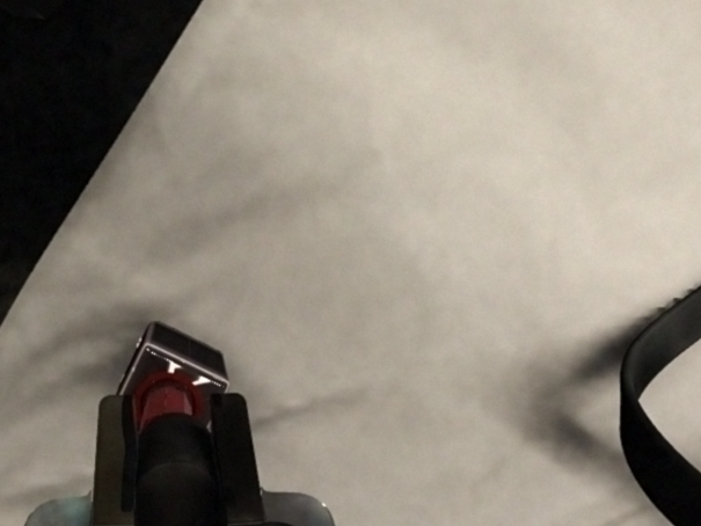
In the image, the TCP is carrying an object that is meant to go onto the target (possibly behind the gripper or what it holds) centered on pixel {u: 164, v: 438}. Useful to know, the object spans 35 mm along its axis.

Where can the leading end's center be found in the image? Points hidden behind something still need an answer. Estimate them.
(175, 449)

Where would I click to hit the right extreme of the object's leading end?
(214, 449)

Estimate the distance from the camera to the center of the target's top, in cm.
19.6 cm

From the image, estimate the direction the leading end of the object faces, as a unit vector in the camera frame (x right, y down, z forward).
[-0.05, -0.27, 0.96]

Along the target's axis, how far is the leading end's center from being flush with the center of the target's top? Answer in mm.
14.8 mm

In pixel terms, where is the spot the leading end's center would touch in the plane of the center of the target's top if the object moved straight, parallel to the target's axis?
(175, 430)

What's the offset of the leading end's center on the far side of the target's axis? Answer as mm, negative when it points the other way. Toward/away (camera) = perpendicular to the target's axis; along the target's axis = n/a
-2.1
